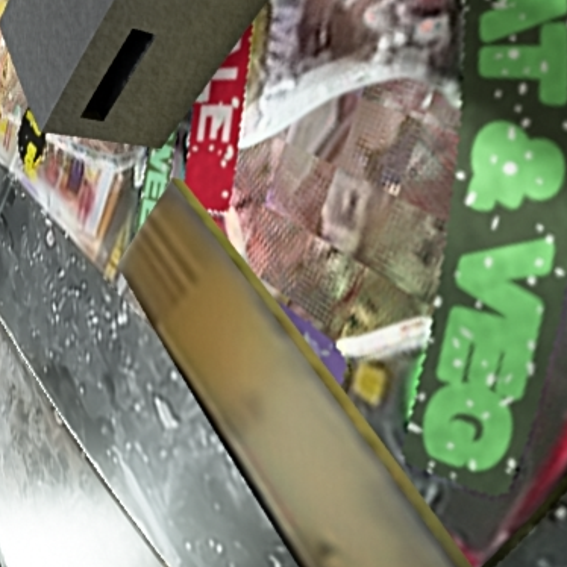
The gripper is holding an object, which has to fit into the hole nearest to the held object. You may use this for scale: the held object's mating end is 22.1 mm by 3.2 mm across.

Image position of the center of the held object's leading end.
(147, 222)

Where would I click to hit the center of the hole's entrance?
(117, 77)

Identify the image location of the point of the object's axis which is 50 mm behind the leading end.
(294, 439)

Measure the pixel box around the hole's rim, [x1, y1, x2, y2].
[79, 27, 157, 121]

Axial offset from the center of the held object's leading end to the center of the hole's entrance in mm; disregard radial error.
34 mm

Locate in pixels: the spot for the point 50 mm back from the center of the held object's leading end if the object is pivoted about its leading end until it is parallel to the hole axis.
(269, 460)

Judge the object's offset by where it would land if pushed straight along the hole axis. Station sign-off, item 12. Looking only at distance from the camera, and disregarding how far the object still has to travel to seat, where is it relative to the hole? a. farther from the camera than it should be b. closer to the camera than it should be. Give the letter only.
a

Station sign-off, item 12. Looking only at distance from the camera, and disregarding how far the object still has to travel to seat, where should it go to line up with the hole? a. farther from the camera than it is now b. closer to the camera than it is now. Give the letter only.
b

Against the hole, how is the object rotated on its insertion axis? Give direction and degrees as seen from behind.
Clockwise 5°

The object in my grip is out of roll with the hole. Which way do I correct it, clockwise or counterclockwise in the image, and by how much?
Counterclockwise, by 5°.

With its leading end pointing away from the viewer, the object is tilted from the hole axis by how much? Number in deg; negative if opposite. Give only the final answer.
7

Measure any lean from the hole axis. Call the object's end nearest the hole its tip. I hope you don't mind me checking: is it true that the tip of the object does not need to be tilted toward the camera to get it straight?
No
